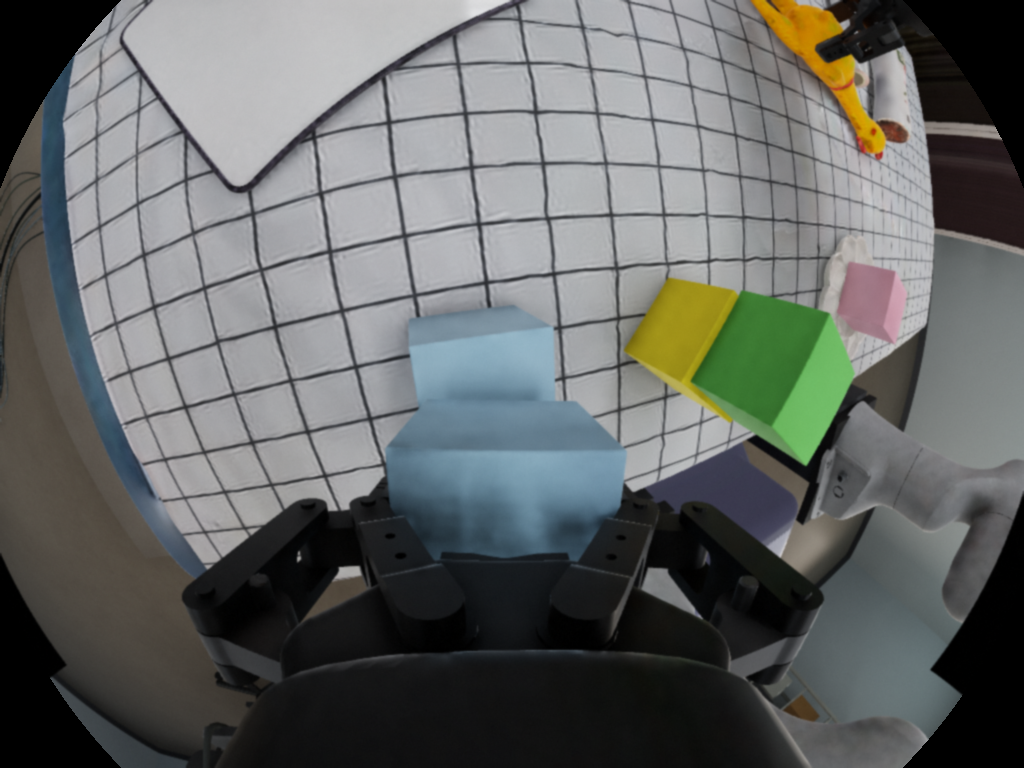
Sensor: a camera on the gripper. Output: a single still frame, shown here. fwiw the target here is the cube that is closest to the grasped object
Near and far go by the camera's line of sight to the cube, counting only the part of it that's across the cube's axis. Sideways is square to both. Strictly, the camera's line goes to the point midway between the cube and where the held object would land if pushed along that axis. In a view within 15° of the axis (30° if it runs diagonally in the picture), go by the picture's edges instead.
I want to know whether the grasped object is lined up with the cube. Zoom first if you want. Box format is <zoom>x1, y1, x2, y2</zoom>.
<zoom>330, 320, 740, 730</zoom>
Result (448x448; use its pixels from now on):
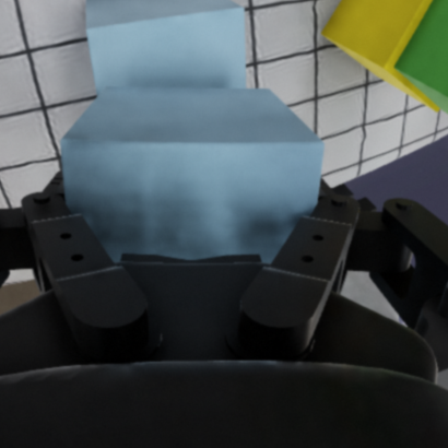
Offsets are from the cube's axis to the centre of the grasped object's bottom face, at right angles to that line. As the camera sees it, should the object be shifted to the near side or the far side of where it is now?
the near side
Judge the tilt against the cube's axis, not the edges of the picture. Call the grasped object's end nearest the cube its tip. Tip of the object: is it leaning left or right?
Right.
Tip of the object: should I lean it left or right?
Left.
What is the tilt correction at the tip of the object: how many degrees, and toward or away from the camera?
15.3° toward the camera
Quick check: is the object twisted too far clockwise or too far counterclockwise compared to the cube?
clockwise
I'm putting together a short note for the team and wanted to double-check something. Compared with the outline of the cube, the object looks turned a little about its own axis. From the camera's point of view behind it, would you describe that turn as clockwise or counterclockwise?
Clockwise
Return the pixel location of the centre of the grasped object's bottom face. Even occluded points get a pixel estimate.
[186, 165]
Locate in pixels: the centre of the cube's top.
[174, 91]
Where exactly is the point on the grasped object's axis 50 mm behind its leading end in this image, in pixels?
[189, 223]
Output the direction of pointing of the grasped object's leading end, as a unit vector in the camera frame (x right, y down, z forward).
[-0.04, -0.16, 0.99]
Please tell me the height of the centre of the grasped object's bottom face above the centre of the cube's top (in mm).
23.3 mm
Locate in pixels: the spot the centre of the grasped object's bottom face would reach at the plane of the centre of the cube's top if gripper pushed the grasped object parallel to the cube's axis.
[175, 139]
